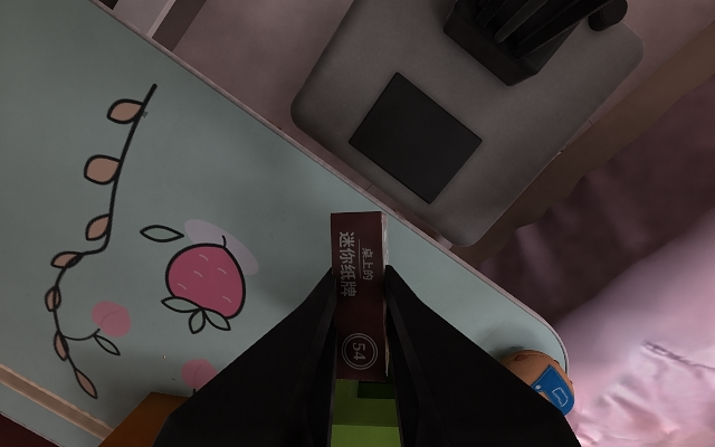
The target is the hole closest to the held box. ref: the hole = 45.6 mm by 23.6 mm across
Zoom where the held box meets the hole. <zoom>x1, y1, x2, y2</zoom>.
<zoom>190, 107, 530, 447</zoom>
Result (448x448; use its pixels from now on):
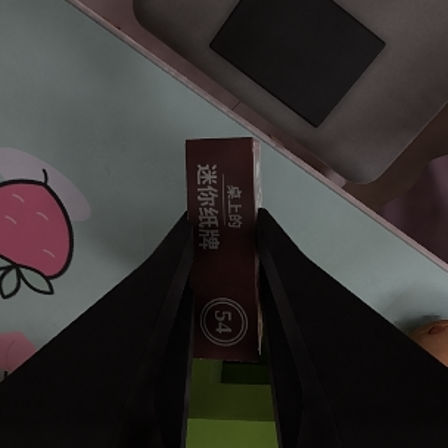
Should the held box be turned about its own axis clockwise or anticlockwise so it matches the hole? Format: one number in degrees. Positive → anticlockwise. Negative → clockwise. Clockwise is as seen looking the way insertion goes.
+4
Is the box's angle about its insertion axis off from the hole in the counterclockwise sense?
No.
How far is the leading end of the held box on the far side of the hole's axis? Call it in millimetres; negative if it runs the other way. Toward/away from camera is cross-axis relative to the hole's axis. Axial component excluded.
-27
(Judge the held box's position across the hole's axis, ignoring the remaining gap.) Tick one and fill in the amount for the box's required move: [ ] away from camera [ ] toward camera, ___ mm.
Away from camera, 27 mm
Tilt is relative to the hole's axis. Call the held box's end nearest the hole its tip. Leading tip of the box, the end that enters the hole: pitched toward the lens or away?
Toward the lens
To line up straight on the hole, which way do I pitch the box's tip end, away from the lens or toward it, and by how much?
Away from the lens, 14°
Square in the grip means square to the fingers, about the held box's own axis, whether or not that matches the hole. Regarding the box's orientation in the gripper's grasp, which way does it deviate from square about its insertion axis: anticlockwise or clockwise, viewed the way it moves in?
Clockwise
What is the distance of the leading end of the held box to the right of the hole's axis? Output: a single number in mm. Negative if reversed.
-3
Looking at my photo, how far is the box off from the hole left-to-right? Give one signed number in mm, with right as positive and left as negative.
-3 mm
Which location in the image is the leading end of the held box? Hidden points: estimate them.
(233, 325)
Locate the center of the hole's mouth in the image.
(242, 338)
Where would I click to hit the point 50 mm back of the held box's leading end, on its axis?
(229, 174)
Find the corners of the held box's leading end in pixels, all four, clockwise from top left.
(215, 299), (265, 301), (259, 363), (191, 359)
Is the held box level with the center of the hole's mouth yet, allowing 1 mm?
No
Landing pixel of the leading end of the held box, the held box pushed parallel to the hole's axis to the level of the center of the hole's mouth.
(236, 395)
